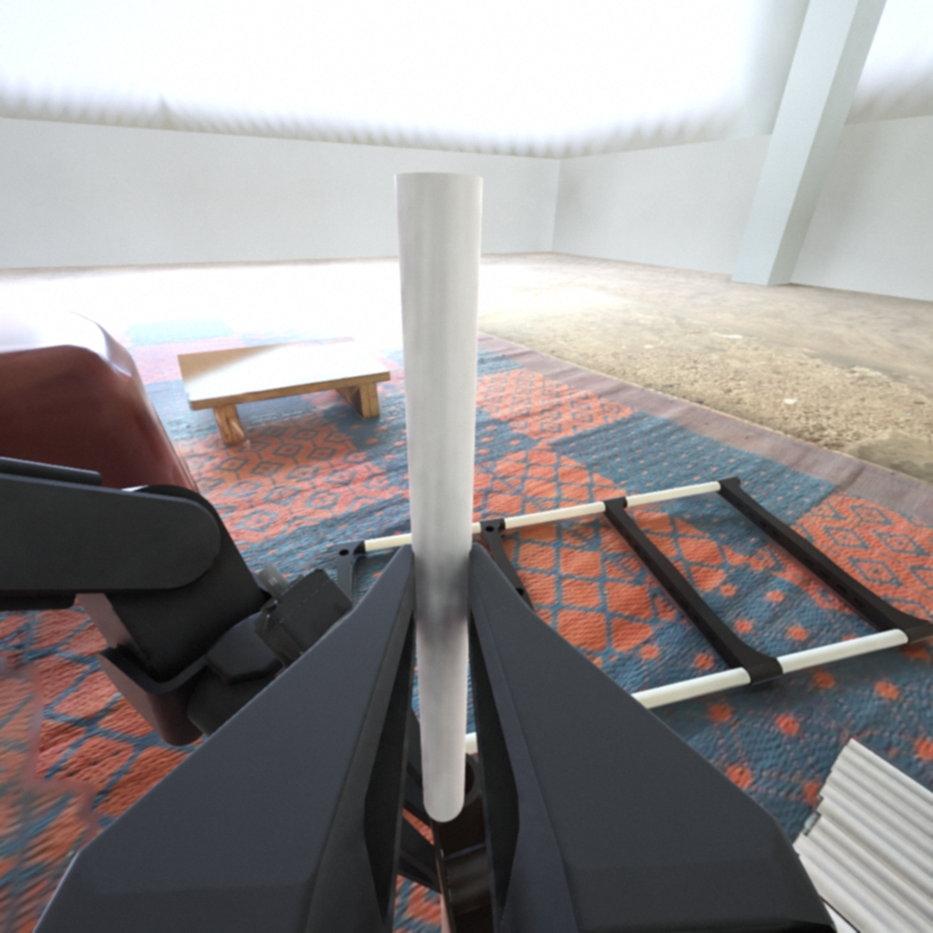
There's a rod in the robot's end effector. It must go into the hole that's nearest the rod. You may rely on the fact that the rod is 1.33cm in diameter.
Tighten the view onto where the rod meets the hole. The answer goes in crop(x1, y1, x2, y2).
crop(310, 720, 510, 920)
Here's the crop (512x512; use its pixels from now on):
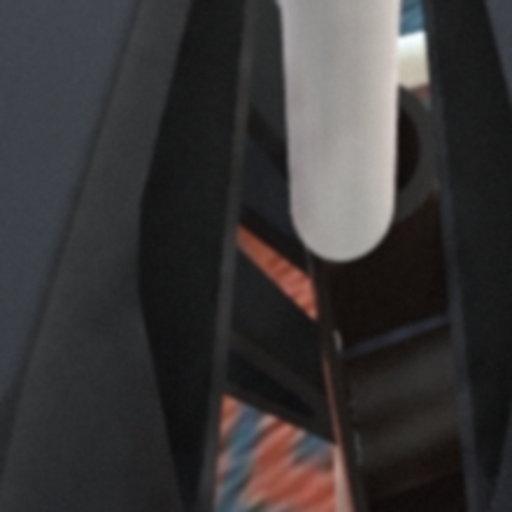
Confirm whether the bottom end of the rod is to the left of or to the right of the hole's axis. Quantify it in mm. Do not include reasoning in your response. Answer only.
left, 4.1 mm
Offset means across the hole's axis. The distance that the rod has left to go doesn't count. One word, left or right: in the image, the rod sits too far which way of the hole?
left
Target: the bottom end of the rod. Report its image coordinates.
(342,201)
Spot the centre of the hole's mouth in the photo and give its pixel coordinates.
(372,148)
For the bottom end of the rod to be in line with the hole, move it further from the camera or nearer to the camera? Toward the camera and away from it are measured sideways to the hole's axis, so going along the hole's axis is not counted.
further
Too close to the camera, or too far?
Too close.
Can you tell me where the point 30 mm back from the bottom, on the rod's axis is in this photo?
(341,66)
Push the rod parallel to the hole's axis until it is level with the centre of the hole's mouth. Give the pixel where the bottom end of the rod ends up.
(343,225)
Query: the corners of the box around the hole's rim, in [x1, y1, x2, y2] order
[324, 97, 420, 202]
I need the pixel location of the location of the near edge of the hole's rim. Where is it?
(373,202)
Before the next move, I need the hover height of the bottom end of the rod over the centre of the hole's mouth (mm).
6.4 mm
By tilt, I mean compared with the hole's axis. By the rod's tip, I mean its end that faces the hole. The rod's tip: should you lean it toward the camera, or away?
away
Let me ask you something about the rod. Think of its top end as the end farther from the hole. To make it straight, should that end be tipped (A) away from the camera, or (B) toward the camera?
B
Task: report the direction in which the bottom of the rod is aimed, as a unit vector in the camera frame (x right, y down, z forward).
[-0.02, 0.88, 0.47]
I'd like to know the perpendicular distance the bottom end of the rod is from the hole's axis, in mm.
10.2 mm
